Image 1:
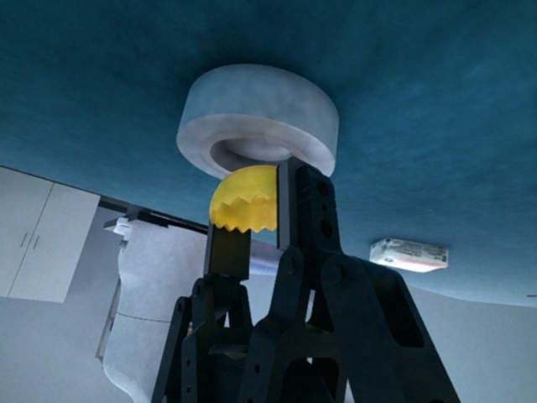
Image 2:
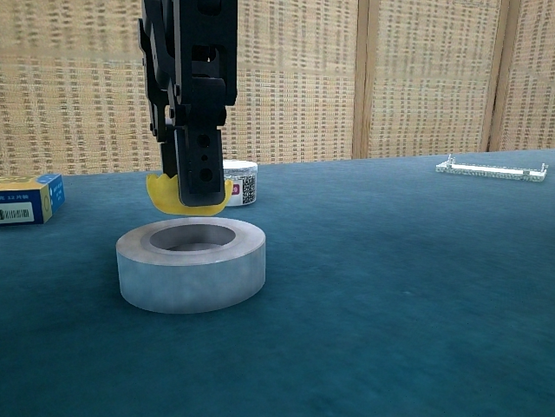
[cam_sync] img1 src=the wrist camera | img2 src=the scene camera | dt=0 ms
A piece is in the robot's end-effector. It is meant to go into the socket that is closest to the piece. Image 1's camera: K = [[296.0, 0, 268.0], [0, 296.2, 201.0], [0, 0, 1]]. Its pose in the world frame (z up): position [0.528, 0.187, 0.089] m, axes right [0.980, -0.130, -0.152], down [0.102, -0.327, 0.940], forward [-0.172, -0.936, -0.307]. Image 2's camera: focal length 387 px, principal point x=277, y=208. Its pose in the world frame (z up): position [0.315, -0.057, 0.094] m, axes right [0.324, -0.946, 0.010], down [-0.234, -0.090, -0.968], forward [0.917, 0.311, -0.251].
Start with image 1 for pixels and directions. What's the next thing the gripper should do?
Swing the piece's back end 13.6° left and 5.4° to the far side, pivoting on its leading end. Shift the piece 3.2 mm left and 6.0 mm to the far side. Then guide it straight in.
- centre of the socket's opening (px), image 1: x=255, y=161
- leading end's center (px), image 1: x=258, y=178
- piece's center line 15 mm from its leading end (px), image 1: x=261, y=207
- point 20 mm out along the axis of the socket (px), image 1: x=248, y=198
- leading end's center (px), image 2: x=188, y=214
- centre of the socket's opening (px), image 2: x=193, y=236
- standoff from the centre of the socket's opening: 11.0 mm
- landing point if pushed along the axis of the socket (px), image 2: x=189, y=232
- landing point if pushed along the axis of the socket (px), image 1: x=262, y=158
